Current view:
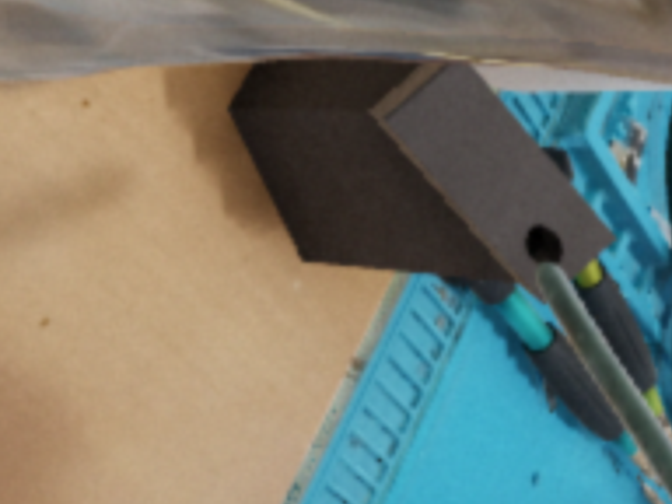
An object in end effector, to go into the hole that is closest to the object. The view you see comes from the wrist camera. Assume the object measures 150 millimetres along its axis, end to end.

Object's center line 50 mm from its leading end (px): (646, 434)
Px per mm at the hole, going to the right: 5.6
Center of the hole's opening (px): (544, 246)
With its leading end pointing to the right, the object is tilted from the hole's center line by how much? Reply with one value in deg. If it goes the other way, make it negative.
-1.5
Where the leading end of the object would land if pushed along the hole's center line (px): (509, 246)
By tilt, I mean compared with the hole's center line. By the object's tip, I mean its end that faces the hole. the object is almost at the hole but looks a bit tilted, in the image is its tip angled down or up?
its tip is angled up.
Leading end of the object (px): (547, 273)
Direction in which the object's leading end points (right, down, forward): [-0.25, -0.32, 0.91]
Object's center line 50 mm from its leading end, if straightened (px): (639, 340)
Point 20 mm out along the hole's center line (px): (571, 264)
